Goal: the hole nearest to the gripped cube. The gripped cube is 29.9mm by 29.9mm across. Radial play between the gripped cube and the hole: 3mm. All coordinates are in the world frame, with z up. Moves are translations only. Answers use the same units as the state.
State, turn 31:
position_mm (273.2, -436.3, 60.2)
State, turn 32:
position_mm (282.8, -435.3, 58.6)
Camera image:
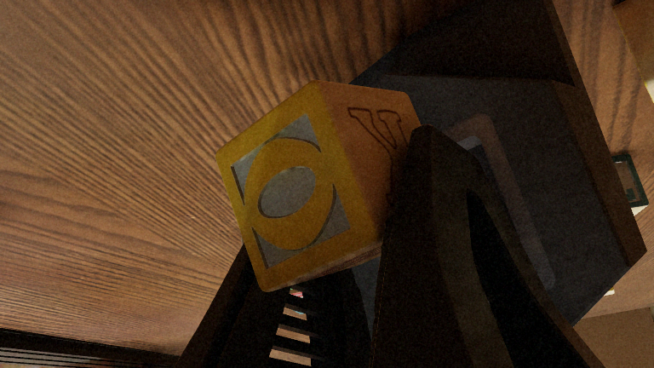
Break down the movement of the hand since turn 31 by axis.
(9.6, 1.0, -1.6)
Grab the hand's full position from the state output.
(282.8, -435.3, 58.6)
